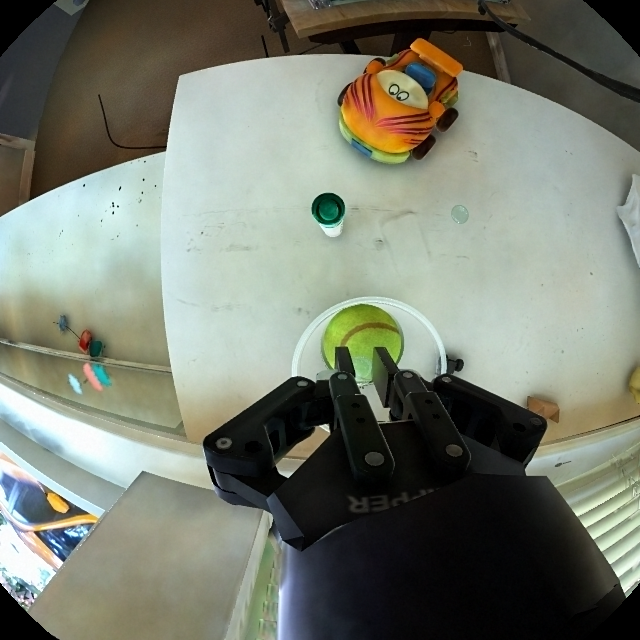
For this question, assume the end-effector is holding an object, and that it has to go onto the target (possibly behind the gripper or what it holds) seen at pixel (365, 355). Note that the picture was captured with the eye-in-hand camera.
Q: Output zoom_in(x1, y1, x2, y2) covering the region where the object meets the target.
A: zoom_in(310, 310, 410, 410)
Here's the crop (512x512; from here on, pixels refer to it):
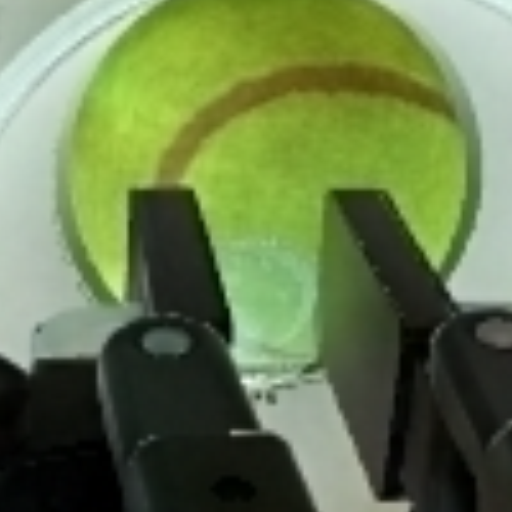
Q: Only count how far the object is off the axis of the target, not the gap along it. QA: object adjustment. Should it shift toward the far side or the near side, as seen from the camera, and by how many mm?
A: Far side, 3 mm
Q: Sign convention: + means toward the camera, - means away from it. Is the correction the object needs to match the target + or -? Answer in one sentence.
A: The correction is -.
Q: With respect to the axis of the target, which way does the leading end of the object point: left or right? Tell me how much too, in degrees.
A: Left, 4°
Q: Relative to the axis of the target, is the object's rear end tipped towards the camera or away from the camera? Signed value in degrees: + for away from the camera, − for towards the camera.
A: 7
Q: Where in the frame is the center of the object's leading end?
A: (245, 302)
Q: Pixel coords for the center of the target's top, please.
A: (285, 234)
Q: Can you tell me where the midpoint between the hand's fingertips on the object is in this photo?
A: (251, 262)
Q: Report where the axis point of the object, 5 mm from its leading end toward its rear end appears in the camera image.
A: (251, 322)
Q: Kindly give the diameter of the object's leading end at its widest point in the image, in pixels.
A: 161 px
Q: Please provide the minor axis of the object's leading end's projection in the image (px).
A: 138 px
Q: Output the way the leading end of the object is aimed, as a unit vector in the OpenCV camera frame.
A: [-0.03, -0.33, 0.94]
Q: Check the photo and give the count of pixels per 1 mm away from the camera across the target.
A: 6.6
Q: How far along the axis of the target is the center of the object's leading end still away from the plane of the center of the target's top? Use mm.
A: 28 mm
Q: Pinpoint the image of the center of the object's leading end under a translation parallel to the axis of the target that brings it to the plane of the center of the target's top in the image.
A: (233, 226)
